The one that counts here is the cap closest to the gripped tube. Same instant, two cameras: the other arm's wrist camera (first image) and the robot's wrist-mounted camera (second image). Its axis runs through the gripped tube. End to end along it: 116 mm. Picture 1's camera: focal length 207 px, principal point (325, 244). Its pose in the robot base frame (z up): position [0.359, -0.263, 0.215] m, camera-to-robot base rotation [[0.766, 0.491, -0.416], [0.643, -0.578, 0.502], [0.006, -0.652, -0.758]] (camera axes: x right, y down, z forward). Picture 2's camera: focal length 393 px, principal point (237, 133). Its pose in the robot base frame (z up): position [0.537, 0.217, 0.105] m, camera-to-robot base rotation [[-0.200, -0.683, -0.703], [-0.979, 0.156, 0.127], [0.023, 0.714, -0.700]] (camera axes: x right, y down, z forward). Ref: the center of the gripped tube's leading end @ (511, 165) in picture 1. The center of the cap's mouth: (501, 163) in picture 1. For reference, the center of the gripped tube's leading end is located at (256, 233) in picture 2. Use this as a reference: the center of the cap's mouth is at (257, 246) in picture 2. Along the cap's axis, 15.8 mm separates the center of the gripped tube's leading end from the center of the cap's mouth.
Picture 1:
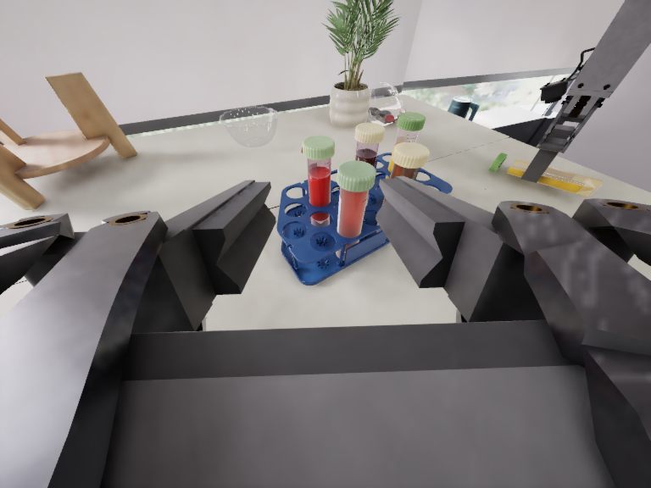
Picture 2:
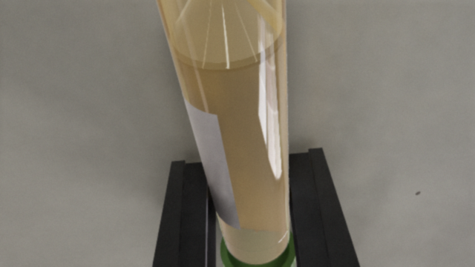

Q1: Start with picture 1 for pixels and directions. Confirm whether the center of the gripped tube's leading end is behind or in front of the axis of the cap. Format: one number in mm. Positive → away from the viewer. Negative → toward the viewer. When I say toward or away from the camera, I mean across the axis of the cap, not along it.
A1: -1.2
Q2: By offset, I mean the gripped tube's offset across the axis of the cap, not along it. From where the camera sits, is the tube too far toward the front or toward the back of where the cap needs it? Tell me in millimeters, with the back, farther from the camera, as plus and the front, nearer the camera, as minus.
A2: -1.2 mm
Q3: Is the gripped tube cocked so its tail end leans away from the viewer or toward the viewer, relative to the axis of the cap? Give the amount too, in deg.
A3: 0.5° toward
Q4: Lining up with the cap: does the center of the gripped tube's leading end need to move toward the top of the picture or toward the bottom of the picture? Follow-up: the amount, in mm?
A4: 2.5 mm down
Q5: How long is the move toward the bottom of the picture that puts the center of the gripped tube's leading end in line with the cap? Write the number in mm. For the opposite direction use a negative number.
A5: 2.5
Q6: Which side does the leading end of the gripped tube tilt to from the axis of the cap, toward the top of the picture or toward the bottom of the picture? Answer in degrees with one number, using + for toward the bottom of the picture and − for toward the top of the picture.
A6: 4.5
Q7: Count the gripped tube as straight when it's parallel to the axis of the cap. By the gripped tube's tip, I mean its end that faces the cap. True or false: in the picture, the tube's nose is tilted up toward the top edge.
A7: False
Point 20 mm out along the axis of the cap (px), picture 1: (512, 168)
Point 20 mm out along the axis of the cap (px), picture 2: (255, 222)
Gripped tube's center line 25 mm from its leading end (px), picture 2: (251, 202)
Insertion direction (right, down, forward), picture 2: [0.09, 0.71, 0.70]
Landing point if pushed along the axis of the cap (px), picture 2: (258, 252)
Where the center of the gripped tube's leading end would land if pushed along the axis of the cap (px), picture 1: (502, 162)
